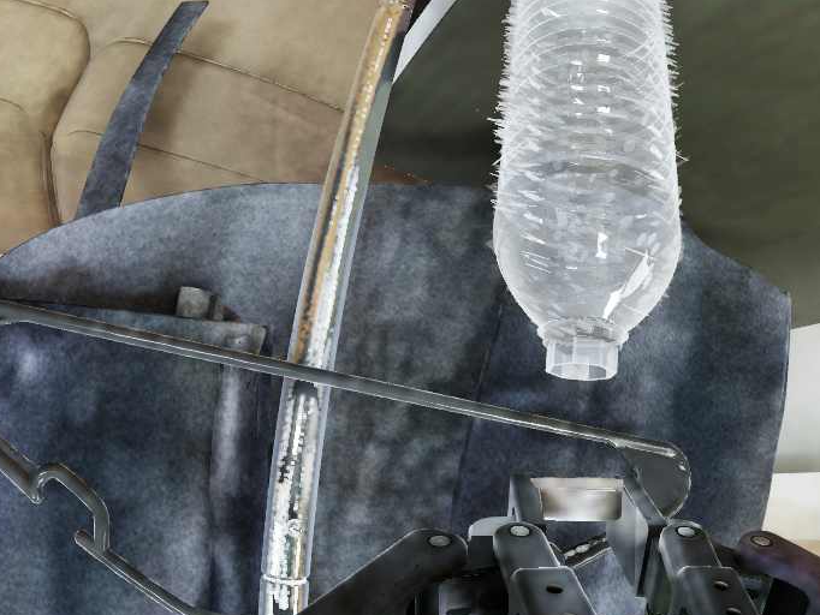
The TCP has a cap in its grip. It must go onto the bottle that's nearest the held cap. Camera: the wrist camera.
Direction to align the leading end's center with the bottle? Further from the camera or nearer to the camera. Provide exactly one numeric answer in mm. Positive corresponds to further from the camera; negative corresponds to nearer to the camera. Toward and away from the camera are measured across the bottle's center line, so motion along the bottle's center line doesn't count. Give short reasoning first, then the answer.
Leading end at [575, 479], bottle at [580, 371]
Gap along the axis ≈ 34.3 mm
Pushed straight on, it lands at [583, 368]
Its miss has a component of 3.5 px nearer to the camera
Scale that way ≈ 0.8 px/mm
Offset = 3.5 / 0.8 = 4.4 mm
=> +4.4
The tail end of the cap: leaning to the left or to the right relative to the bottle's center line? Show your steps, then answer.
Leading end at [575, 479]
10 mm back along its center line: [575, 513]
If it were straight, that would be at [573, 513]
The difference has a component of 2.1 px to the right
At about 3.35 px/mm, that's 2.1 / 3.35 = 0.6 mm
Its tail end leans asin(0.6 / 10) = 3° that way, so its leading end points to the left
=> Right
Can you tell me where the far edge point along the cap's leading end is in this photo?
[575, 481]
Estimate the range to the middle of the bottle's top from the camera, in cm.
17.5 cm
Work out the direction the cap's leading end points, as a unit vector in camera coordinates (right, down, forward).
[0.03, -0.98, 0.19]
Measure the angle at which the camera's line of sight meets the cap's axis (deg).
87°
